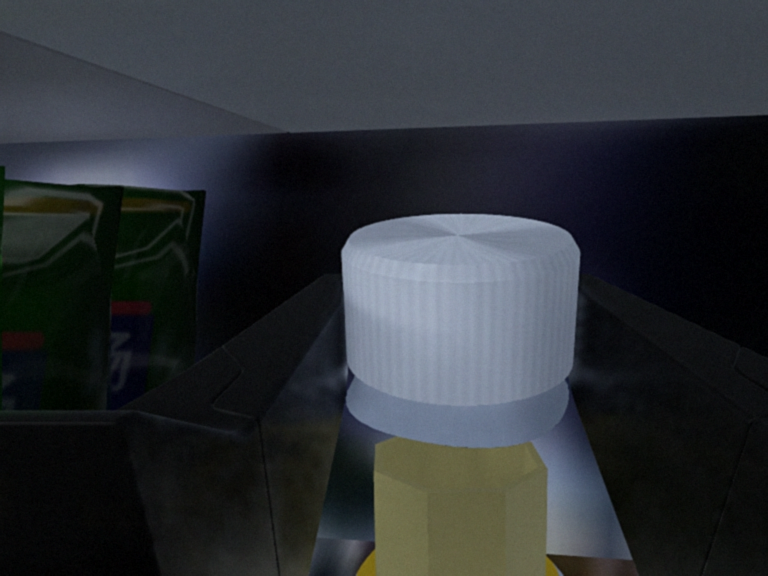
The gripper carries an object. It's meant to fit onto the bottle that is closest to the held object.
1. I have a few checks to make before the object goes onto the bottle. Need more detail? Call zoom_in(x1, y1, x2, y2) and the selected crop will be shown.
zoom_in(280, 156, 700, 576)
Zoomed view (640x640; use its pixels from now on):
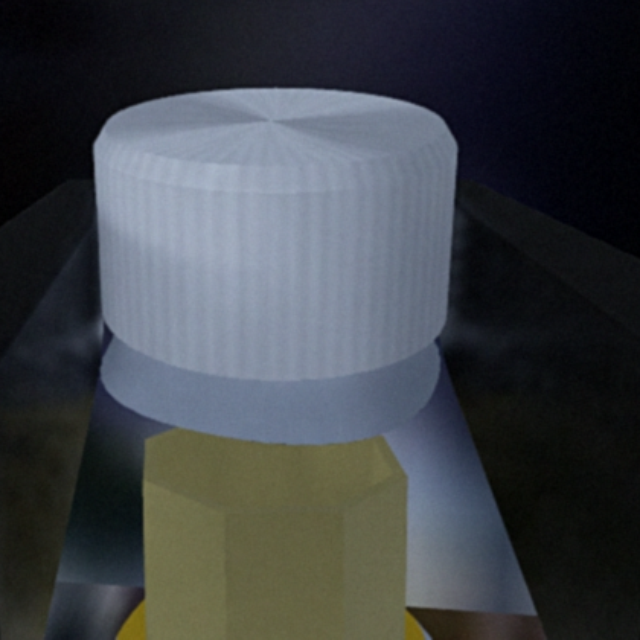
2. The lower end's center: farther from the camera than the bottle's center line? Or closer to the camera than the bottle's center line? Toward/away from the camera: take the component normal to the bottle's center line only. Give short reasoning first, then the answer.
Lower end at x=270, y=353, bottle at x=270, y=456
Gap along the axis ≈ 13.4 mm
Pushed straight on, it lands at x=270, y=469
Its miss has a component of 12.6 px closer to the camera
Scale that way ≈ 3.46 px/mm
Offset = 12.6 / 3.46 = 3.6 mm
Answer: closer
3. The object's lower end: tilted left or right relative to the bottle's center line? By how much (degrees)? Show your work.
Lower end at x=270, y=353
20 mm back along its center line: x=271, y=180
If it were straight, that would be at x=269, y=174
The difference has a component of 1.6 px right
At about 9.47 px/mm, that's 1.6 / 9.47 = 0.2 mm
Its back end leans asin(0.2 / 20) = 1° that way, so its lower end points left
Answer: left, 1 deg
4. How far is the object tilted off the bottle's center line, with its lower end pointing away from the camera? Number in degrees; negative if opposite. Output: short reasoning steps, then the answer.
If it were straight, the object would be seen about 74° from end-on
It's seen about 63° from end-on
Its back end leans 74 - 63 = 11° closer to the camera, so its lower end points farther from the camera
Answer: +11
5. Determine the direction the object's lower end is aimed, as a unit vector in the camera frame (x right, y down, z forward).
[0.03, 0.95, 0.30]
